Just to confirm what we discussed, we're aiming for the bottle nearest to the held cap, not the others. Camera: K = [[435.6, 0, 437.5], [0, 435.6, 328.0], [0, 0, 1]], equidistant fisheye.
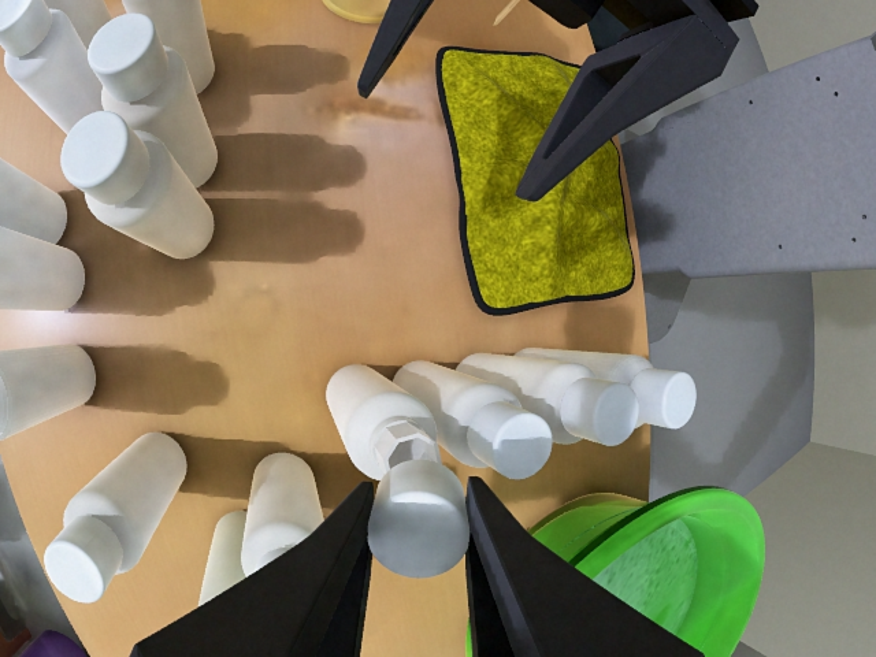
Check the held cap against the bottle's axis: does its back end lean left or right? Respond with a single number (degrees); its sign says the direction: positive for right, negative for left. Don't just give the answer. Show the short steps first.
Leading end at (420, 499)
20 mm back along its center line: (418, 533)
If it were straight, that would be at (444, 530)
The difference has a component of 24.8 px left
At about 3.98 px/mm, that's 24.8 / 3.98 = 6.2 mm
Its back end leans asin(6.2 / 20) = 18° that way, so its leading end points right
Answer: -18
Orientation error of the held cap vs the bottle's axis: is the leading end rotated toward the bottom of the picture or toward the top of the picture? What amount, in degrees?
Up, 1 degree
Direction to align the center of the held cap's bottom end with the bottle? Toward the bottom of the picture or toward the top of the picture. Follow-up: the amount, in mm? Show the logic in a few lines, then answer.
Leading end at (420, 499), bottle at (413, 462)
Gap along the axis ≈ 19.4 mm
Pushed straight on, it lands at (403, 476)
Its miss has a component of 12.9 px toward the bottom of the picture
Scale that way ≈ 2.85 px/mm
Offset = 12.9 / 2.85 = 4.5 mm
Answer: Up, 4.5 mm
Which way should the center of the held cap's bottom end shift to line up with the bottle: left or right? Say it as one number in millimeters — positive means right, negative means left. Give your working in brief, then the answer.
Leading end at (420, 499), bottle at (413, 462)
Gap along the axis ≈ 19.4 mm
Pushed straight on, it lands at (403, 476)
Its miss has a component of 10.8 px left
Scale that way ≈ 3.0 px/mm
Offset = 10.8 / 3.0 = 3.6 mm
Answer: 3.6
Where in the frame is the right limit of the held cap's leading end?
(464, 499)
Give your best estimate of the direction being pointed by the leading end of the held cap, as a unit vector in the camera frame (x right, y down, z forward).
[-0.01, -0.05, 1.00]
